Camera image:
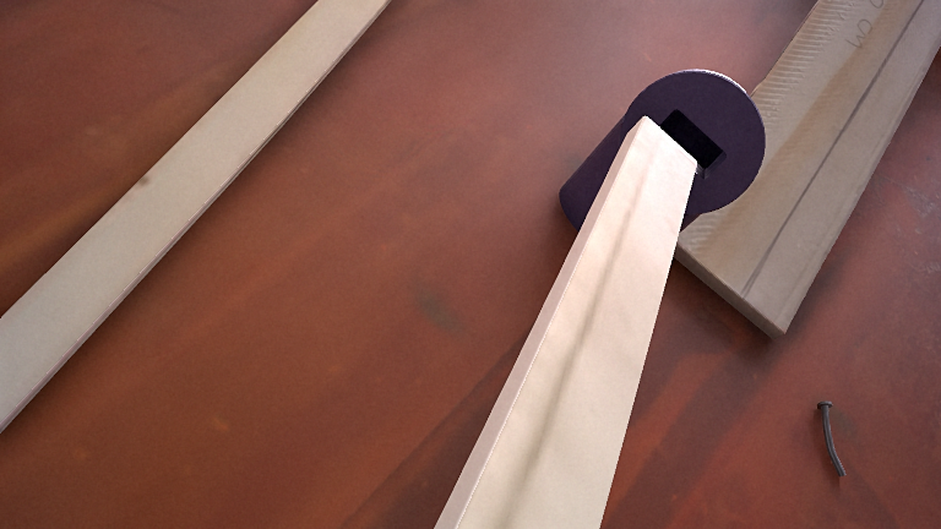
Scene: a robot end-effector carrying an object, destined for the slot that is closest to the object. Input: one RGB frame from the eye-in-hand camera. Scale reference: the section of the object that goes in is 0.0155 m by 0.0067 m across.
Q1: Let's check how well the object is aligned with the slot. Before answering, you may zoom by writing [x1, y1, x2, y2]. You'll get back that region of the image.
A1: [540, 80, 720, 260]
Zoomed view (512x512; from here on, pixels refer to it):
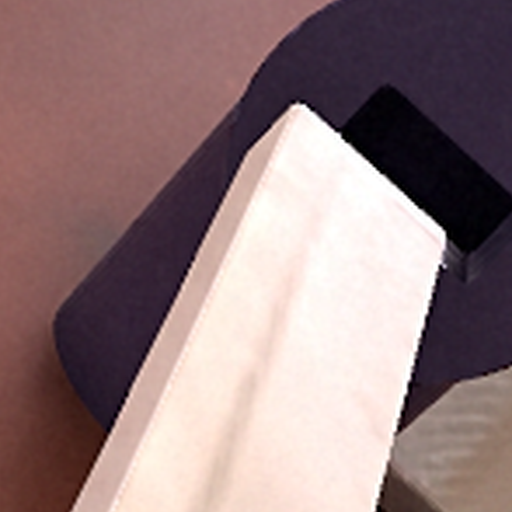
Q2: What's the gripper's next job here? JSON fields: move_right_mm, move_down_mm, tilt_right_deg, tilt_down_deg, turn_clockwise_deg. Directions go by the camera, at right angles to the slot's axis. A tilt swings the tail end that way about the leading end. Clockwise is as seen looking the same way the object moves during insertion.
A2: {"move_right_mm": 5.4, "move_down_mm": 1.2, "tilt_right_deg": 3, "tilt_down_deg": -12, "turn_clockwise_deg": -1}
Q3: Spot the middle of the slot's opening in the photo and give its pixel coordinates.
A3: (426, 183)
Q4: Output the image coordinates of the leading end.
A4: (346, 194)
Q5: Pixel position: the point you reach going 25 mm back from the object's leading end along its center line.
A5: (305, 305)
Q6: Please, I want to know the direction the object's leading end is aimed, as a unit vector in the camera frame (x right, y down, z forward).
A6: [0.29, -0.40, 0.87]
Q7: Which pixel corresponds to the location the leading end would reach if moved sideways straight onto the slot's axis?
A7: (419, 212)
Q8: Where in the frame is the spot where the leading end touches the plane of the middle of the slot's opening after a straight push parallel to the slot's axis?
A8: (360, 168)
